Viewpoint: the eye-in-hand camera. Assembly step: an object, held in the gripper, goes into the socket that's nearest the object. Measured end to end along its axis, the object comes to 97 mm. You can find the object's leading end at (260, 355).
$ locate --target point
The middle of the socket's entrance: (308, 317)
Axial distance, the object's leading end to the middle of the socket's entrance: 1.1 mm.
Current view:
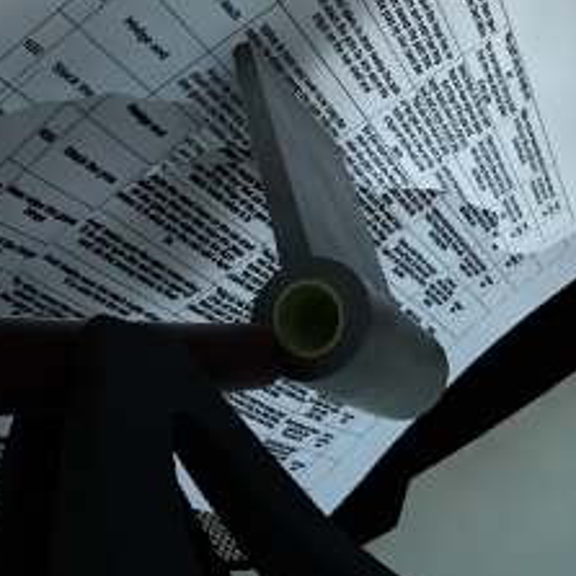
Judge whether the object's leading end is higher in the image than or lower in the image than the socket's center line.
lower
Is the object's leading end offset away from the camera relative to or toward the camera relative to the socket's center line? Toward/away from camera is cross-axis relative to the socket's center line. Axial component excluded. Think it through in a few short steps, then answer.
Leading end at (260, 355), socket at (308, 317)
Gap along the axis ≈ 1.1 mm
Pushed straight in, it lands at (262, 356)
Its miss has a component of 21.2 px away from the camera
Scale that way ≈ 5.12 px/mm
Offset = 21.2 / 5.12 = 4.1 mm
=> away
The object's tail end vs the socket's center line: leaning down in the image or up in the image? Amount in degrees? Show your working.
Leading end at (260, 355)
50 mm back along its center line: (41, 364)
If it were straight, that would be at (71, 262)
The difference has a component of 103.0 px down in the image
At about 8.14 px/mm, that's 103.0 / 8.14 = 12.7 mm
Its tail end leans asin(12.7 / 50) = 15° that way, so its leading end points up in the image
=> down, 15 deg
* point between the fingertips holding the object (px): (101, 349)
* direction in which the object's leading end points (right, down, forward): [0.46, 0.24, 0.85]
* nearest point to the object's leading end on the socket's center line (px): (305, 316)
